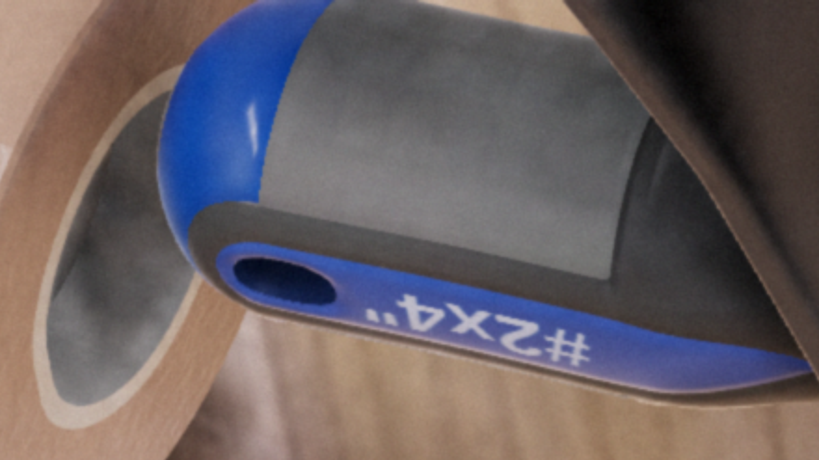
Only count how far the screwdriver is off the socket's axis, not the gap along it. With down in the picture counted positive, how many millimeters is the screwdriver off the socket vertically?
-13 mm

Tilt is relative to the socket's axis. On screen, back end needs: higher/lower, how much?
Lower, 8°

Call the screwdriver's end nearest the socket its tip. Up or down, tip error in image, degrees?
Down 8°

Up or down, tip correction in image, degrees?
Up 8°

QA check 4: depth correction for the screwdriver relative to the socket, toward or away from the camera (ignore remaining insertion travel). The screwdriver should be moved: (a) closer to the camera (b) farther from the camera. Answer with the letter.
b

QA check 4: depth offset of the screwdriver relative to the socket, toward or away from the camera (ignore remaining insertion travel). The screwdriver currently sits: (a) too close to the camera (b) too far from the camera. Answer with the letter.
a

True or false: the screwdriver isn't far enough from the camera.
True
